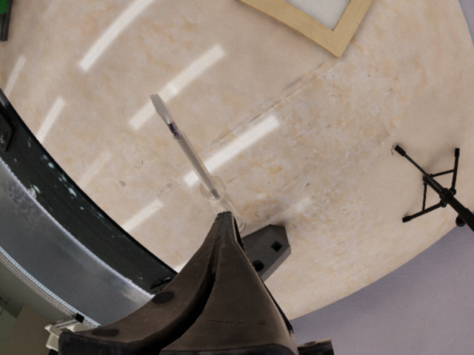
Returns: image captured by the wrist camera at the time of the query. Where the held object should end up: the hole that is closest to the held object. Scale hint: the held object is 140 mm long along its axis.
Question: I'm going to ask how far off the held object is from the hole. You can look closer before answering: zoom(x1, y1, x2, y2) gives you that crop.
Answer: zoom(180, 190, 300, 310)
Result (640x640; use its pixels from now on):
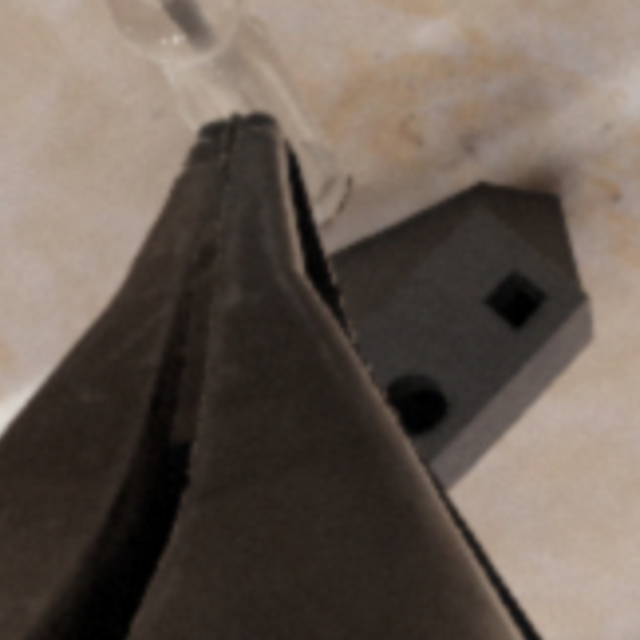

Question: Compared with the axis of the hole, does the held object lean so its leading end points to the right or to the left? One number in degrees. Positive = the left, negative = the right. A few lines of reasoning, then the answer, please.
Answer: Leading end at [307, 195]
50 mm back along its center line: [225, 72]
If it were straight, that would be at [209, 39]
The difference has a component of 17.6 px to the right
At about 8.17 px/mm, that's 17.6 / 8.17 = 2.2 mm
Its tail end leans asin(2.2 / 50) = 3° that way, so its leading end points to the left
Final answer: 3

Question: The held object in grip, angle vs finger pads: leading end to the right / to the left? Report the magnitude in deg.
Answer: 0°

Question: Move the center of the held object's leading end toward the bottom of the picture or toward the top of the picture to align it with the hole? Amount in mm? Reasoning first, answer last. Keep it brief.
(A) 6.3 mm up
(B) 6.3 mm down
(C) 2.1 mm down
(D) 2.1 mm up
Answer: Leading end at [307, 195], hole at [414, 404]
Gap along the axis ≈ 122.1 mm
Pushed straight in, it lands at [426, 378]
Its miss has a component of 25.1 px toward the top of the picture
Scale that way ≈ 3.98 px/mm
Offset = 25.1 / 3.98 = 6.3 mm
Final answer: B

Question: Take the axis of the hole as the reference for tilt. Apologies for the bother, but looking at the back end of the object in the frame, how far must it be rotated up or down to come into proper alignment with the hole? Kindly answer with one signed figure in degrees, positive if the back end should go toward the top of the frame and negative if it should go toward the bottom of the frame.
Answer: +5°

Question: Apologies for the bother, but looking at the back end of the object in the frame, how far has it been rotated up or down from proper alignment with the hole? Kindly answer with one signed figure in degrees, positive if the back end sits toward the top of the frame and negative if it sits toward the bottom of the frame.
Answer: -5°

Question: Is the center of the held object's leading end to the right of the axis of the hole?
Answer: Yes

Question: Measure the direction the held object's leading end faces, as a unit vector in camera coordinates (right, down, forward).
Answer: [0.19, 0.47, 0.86]
